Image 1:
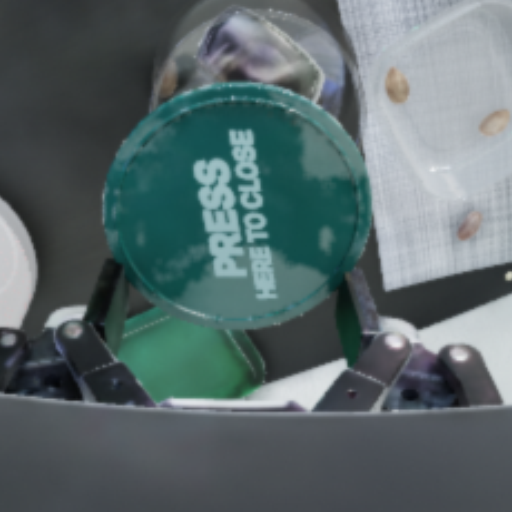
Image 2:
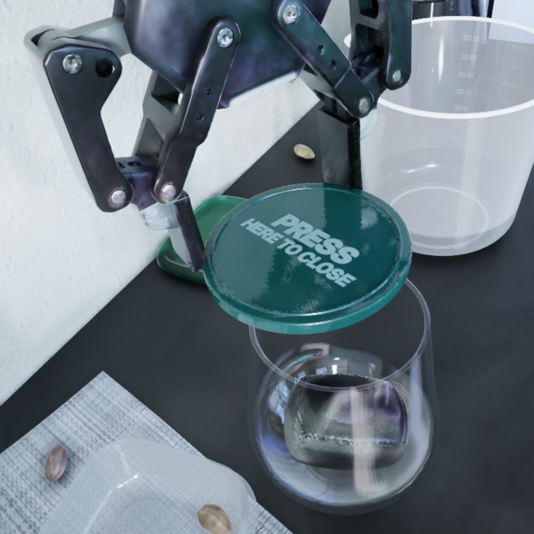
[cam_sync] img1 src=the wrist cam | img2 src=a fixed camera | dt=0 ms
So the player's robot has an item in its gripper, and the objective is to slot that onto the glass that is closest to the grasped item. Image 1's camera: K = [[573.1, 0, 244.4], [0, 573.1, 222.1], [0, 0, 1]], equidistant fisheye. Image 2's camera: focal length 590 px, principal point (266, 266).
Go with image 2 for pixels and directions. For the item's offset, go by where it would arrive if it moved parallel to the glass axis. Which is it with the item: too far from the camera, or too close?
Too far from the camera, 28.1 mm.
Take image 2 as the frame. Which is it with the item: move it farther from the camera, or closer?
Move it closer to the camera, 28.1 mm.
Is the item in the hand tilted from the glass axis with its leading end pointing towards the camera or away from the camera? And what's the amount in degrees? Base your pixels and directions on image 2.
0°
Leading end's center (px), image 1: (237, 213)
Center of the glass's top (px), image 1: (258, 119)
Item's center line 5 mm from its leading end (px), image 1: (237, 219)
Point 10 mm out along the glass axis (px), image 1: (259, 127)
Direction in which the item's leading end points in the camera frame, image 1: [-0.01, -0.44, 0.90]
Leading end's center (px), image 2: (305, 254)
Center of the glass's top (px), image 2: (338, 316)
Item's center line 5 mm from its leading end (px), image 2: (304, 245)
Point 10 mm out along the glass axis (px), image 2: (337, 298)
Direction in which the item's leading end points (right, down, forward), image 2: [0.12, 0.73, 0.67]
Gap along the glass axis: 8.7 mm
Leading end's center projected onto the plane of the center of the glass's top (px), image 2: (306, 269)
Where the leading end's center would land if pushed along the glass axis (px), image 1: (237, 202)
